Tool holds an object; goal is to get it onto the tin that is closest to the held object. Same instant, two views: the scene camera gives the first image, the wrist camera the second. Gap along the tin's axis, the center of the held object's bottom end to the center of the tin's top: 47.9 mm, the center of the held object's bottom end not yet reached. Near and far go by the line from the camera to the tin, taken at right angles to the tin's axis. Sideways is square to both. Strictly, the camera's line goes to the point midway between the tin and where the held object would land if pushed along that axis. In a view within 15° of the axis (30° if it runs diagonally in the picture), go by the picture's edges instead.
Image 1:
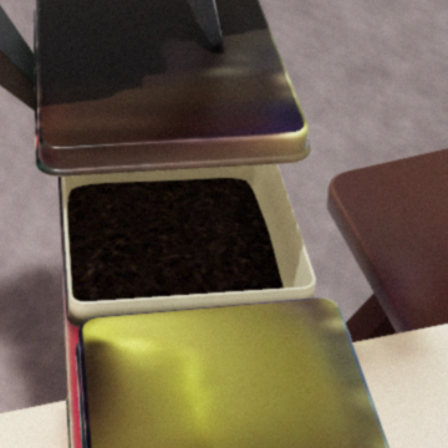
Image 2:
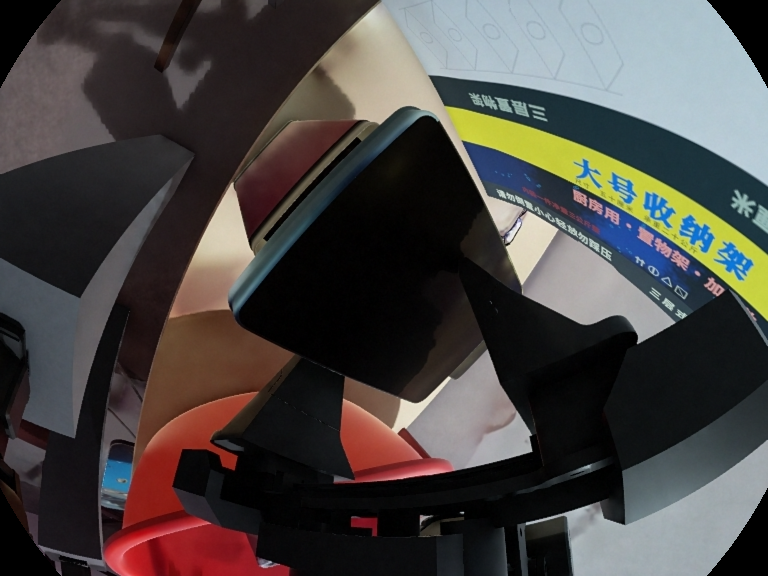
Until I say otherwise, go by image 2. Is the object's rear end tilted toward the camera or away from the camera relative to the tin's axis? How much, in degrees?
toward, 1°
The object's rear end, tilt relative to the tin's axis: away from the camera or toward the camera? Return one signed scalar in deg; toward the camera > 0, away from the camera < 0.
1
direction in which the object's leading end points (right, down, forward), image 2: [-0.47, -0.49, 0.74]
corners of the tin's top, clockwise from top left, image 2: [374, 115], [470, 252], [387, 343], [247, 252]
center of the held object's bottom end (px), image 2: [411, 290]
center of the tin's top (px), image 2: [382, 251]
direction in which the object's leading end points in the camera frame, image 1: [-0.02, 0.83, 0.56]
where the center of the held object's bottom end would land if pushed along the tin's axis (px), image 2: [363, 248]
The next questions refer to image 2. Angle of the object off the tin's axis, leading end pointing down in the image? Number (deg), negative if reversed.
-1
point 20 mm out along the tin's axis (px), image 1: [176, 152]
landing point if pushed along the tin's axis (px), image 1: [157, 178]
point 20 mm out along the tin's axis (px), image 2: [400, 265]
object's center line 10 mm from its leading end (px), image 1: [159, 54]
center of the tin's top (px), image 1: [175, 193]
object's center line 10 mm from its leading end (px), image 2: [424, 302]
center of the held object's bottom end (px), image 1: [159, 77]
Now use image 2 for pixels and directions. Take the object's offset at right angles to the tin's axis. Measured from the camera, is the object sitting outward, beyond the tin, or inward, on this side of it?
Inward
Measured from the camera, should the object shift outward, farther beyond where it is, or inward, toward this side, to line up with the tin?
Outward
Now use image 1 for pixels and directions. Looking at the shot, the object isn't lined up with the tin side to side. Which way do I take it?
Right
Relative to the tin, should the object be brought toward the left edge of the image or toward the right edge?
It should be brought toward the right edge.
